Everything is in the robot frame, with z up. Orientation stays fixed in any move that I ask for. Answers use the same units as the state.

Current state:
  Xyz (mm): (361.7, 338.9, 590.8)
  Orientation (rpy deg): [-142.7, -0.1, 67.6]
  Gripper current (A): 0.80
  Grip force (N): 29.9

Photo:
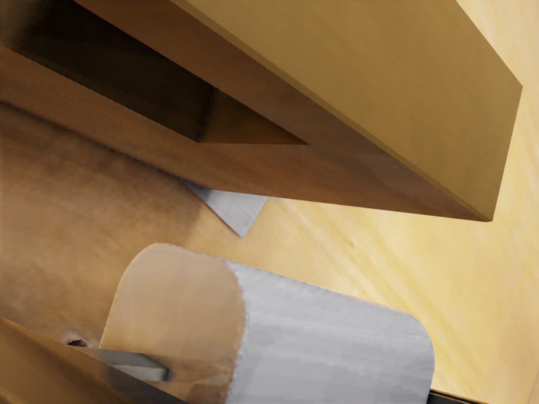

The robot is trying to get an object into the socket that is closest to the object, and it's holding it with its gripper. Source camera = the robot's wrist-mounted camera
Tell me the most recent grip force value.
29.9 N
